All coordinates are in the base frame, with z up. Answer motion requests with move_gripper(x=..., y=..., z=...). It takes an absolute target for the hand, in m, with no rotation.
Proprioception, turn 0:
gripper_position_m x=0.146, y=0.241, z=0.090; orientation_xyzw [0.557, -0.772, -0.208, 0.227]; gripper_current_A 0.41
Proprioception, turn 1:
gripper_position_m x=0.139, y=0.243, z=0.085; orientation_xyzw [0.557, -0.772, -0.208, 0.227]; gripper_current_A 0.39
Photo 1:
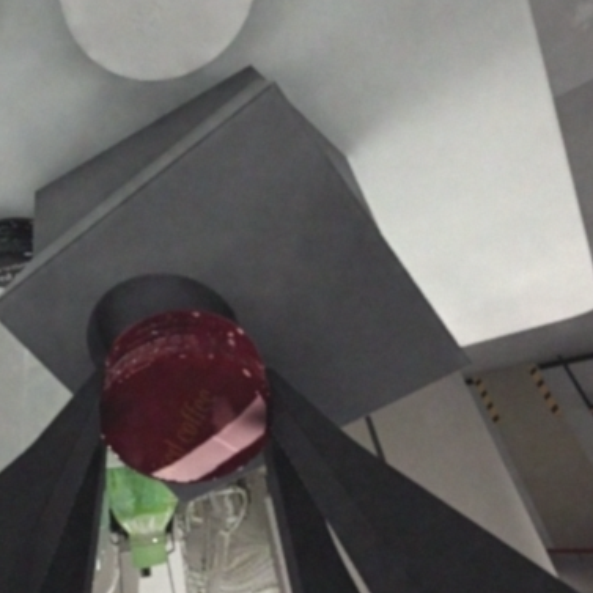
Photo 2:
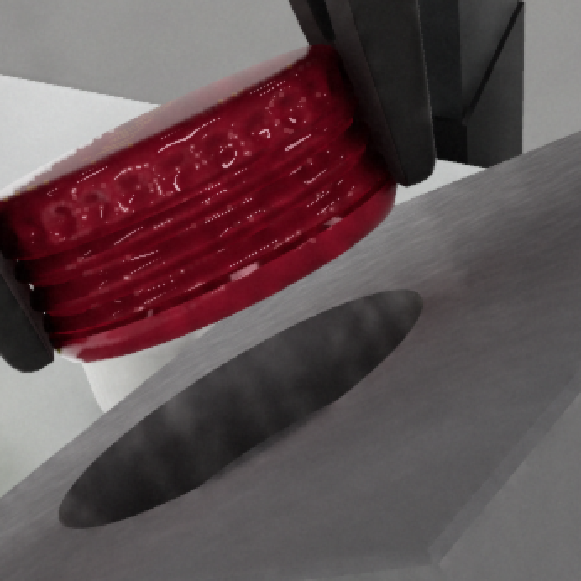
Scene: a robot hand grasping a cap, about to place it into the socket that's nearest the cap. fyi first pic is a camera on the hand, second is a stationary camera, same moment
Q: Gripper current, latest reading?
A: 0.39 A
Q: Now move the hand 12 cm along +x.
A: move_gripper(x=0.259, y=0.243, z=0.085)
